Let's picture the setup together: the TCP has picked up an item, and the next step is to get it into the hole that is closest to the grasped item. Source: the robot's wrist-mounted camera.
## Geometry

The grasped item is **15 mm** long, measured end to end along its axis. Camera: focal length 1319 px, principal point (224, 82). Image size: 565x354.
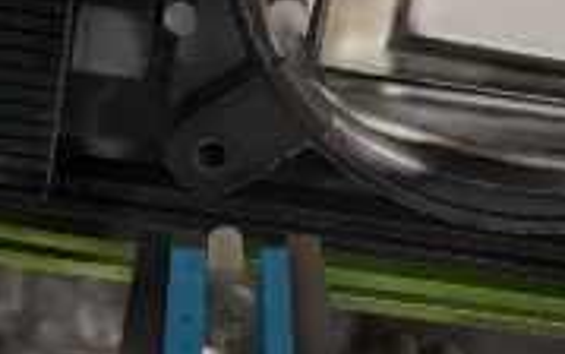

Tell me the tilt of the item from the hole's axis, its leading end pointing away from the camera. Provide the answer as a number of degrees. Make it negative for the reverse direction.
0
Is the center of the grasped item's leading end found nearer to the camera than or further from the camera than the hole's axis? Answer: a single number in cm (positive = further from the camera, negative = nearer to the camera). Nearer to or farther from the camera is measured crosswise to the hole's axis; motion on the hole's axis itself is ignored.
0.57
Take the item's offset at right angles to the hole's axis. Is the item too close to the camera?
No.
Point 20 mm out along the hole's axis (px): (209, 244)
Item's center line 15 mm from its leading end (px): (226, 312)
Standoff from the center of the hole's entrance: 1.00 cm
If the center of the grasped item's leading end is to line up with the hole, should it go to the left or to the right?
Left
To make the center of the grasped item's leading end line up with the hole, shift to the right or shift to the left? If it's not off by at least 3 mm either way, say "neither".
neither
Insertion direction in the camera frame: [0.00, -0.46, 0.89]
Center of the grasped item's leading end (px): (225, 237)
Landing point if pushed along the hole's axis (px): (225, 194)
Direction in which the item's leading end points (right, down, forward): [-0.01, -0.46, 0.89]
